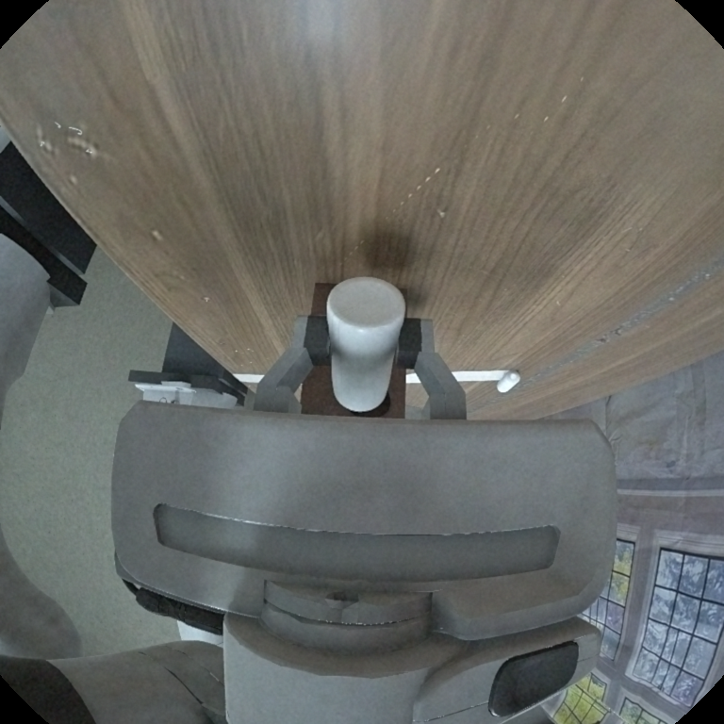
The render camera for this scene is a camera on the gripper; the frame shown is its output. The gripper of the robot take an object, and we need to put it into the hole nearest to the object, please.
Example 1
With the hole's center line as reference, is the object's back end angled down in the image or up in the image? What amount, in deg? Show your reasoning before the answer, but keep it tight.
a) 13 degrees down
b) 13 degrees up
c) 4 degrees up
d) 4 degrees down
Leading end at x=360, y=389
50 mm back along its center line: x=363, y=342
If it were straight, that would be at x=362, y=365
The difference has a component of 23.8 px up in the image
At about 2.06 px/mm, that's 23.8 / 2.06 = 11.6 mm
Its back end leans asin(11.6 / 50) = 13° that way, so its leading end points down in the image
Answer: b

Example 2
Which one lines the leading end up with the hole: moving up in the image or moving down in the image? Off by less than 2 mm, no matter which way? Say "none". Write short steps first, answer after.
Leading end at x=360, y=389, hole at x=368, y=396
Gap along the axis ≈ 16.6 mm
Pushed straight in, it lands at x=359, y=395
Its miss has a component of 0.8 px up in the image
Scale that way ≈ 1.51 px/mm
Offset = 0.8 / 1.51 = 0.5 mm
Answer: none
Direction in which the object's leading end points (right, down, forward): [-0.04, 0.52, 0.86]
